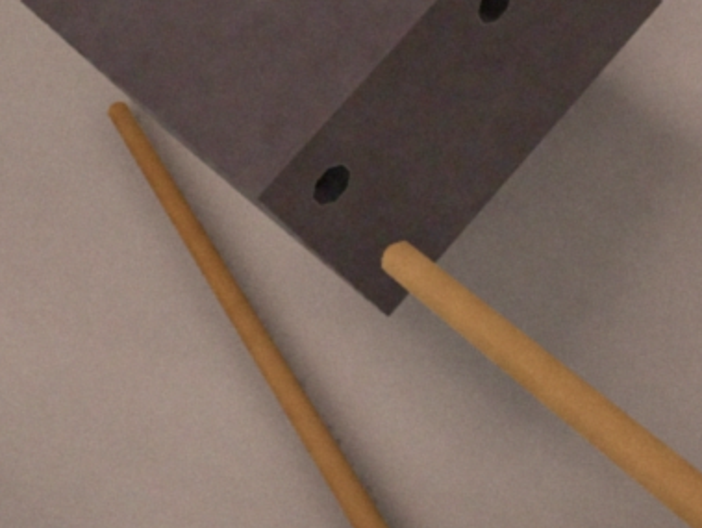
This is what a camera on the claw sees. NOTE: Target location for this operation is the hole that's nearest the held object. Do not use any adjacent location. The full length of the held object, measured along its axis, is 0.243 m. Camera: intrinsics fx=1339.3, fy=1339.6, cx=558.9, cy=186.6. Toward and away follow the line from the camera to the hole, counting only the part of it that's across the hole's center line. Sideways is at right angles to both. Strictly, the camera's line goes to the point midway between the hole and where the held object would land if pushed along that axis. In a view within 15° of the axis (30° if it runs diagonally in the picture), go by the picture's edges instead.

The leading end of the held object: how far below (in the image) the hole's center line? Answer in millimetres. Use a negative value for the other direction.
+2.0

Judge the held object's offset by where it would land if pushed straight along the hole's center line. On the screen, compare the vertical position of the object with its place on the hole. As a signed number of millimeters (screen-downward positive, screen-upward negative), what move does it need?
-2.0 mm

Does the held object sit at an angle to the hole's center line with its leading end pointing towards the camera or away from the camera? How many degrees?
1° towards

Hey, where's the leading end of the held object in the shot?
(390,252)

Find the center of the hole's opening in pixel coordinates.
(331,185)

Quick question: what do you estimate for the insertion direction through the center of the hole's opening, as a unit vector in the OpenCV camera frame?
[-0.71, -0.50, 0.49]

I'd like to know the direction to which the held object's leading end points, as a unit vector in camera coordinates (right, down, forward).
[-0.72, -0.51, 0.47]

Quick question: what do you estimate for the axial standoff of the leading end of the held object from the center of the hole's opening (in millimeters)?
13.4

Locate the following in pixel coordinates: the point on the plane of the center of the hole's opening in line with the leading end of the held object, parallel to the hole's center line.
(324,198)

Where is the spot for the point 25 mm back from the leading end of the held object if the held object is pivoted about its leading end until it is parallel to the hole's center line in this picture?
(529,364)
